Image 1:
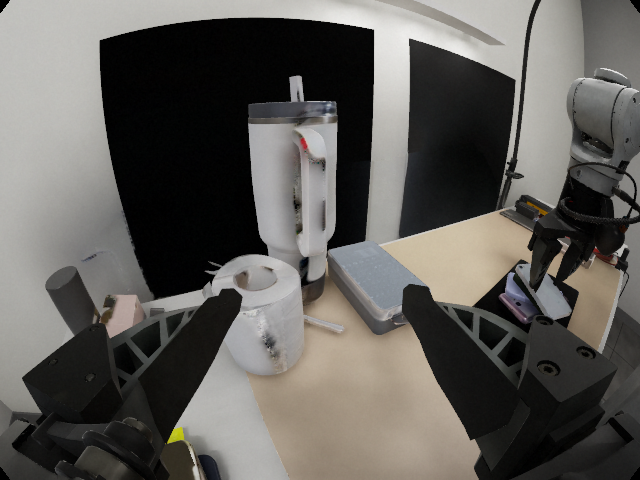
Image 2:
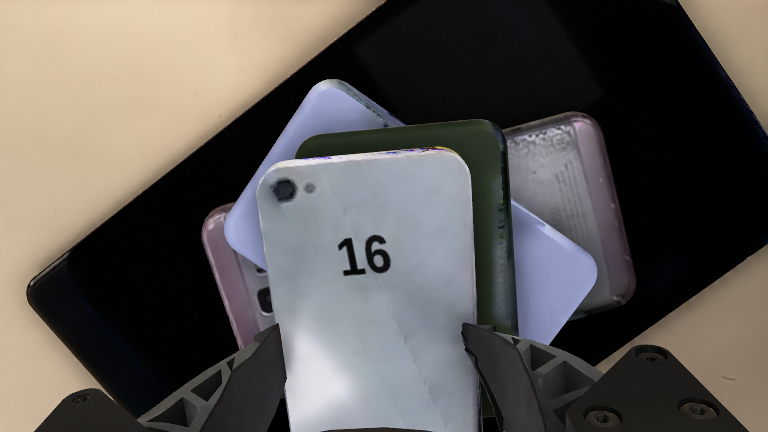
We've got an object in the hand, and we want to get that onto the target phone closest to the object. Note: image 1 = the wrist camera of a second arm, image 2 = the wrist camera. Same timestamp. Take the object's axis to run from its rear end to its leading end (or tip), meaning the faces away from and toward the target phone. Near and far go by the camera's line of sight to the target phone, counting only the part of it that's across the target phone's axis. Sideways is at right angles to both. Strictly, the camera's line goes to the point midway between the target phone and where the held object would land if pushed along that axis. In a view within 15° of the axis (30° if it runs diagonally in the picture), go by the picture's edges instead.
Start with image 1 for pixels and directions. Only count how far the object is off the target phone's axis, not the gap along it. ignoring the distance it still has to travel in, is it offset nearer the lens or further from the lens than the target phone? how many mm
nearer the lens, 17.4 mm
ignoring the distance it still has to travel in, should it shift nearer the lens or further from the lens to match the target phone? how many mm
further from the lens, 17.4 mm
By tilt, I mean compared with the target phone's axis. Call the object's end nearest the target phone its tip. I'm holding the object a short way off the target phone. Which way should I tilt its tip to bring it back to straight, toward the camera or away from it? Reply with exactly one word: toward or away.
toward
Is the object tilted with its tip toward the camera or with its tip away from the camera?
It's tilted 5° with its tip away from the camera.
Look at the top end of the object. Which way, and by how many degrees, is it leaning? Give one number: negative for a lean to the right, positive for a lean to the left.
-5°
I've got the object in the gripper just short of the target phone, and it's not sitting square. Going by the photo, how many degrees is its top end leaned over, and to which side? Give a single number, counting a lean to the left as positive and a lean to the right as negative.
-5°
